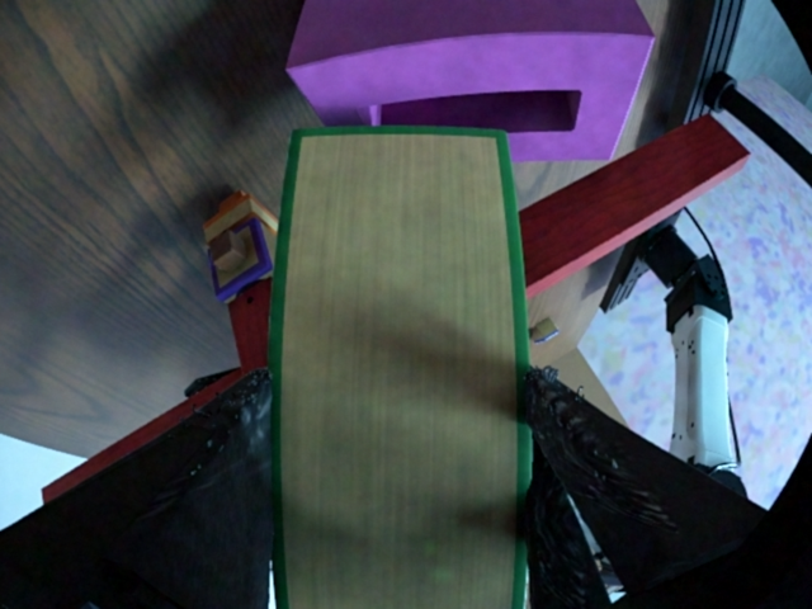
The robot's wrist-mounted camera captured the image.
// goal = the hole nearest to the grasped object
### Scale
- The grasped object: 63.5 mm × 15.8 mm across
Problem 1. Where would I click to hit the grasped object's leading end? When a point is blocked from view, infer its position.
(398, 139)
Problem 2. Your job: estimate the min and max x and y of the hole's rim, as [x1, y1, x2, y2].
[355, 89, 582, 145]
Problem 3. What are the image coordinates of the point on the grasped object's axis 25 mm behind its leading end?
(398, 211)
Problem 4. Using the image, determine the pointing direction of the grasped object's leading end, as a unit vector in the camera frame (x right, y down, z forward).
[-0.01, -0.97, 0.22]
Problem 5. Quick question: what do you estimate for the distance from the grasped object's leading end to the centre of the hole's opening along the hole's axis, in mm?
10.3
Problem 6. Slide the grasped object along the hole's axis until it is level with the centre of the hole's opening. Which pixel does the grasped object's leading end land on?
(399, 113)
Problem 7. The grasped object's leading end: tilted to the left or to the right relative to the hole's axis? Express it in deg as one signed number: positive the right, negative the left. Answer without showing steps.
-1
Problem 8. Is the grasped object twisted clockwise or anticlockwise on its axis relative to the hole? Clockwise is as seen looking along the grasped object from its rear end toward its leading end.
Clockwise
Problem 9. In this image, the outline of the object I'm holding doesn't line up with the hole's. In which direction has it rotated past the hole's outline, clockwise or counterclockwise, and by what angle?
Clockwise, 14°.
